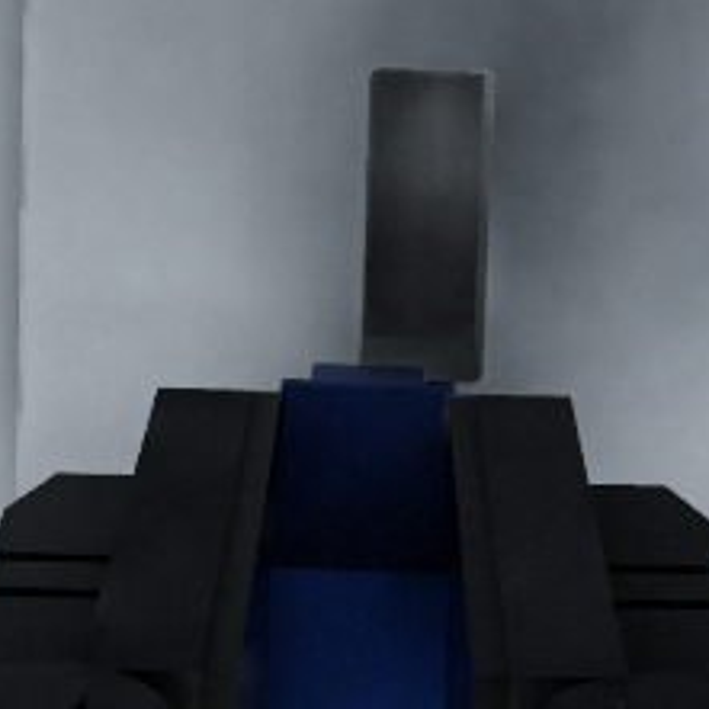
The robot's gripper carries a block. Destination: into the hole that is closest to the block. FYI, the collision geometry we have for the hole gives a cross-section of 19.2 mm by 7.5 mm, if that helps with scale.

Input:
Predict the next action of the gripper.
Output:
Roll the block 2 degrees anticlockwise, as seen from its tail end. Move the block 5 mm to the right and 16 mm nearer to the camera. Then slide it straight in.
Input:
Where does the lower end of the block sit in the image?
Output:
(361, 516)
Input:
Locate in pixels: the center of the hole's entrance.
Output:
(425, 227)
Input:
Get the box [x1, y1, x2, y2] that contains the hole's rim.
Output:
[363, 73, 488, 379]
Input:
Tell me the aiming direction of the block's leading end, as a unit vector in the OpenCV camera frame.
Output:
[-0.03, -0.12, 0.99]
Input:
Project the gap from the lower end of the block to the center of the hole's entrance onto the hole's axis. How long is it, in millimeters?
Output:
Unclear from nearly end-on: about 0 to 11 mm. A side view would settle it.
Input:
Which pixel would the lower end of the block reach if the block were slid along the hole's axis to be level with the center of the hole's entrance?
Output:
(360, 477)
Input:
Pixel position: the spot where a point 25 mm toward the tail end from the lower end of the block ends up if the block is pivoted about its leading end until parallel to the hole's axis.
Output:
(365, 671)
